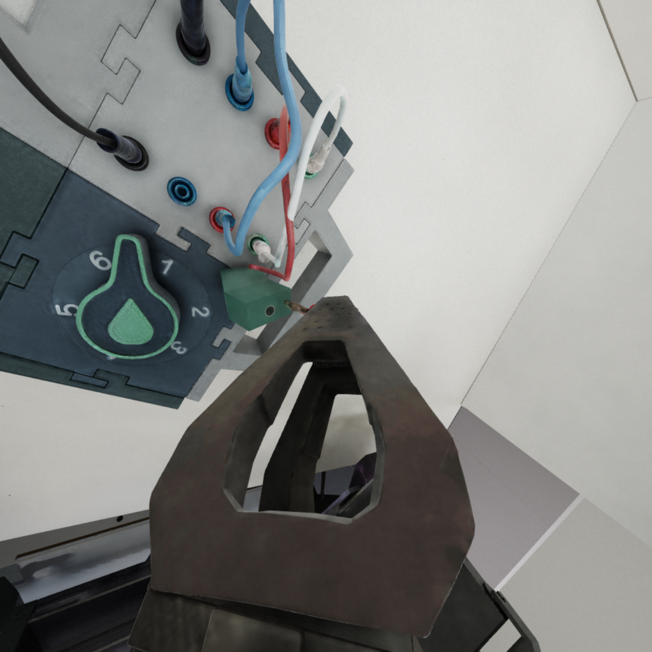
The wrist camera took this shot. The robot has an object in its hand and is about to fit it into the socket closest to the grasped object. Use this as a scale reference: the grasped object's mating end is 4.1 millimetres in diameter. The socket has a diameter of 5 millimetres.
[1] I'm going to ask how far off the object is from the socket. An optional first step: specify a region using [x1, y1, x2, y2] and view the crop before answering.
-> [230, 260, 330, 360]
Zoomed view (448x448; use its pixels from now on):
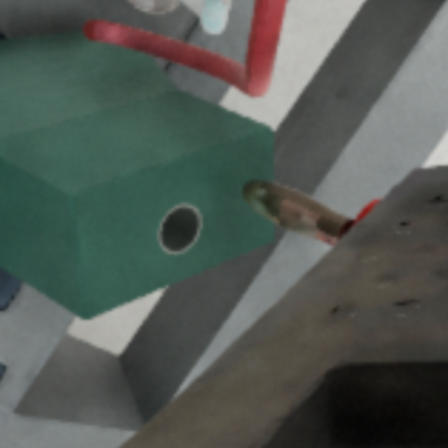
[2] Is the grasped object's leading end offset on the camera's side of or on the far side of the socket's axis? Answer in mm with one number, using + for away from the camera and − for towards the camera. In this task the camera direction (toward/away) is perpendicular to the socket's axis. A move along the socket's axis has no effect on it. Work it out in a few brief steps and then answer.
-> Leading end at [250, 190], socket at [180, 229]
Gap along the axis ≈ 2.4 mm
Pushed straight in, it lands at [235, 183]
Its miss has a component of 29.5 px away from the camera
Scale that way ≈ 6.77 px/mm
Offset = 29.5 / 6.77 = 4.4 mm
Answer: 4.4
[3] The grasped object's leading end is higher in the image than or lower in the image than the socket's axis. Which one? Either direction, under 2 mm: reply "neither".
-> higher
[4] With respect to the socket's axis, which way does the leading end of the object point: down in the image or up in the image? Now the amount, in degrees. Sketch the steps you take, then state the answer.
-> Leading end at [250, 190]
10 mm back along its center line: [315, 221]
If it were straight, that would be at [316, 220]
The difference has a component of 0.6 px down in the image
At about 9.75 px/mm, that's 0.6 / 9.75 = 0.1 mm
Its back end leans asin(0.1 / 10) = 1° that way, so its leading end points up in the image
Answer: up, 1°
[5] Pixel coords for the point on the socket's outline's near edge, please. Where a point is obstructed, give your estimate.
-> [163, 222]
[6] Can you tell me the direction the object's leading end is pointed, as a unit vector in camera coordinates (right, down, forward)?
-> [-0.76, -0.37, 0.54]
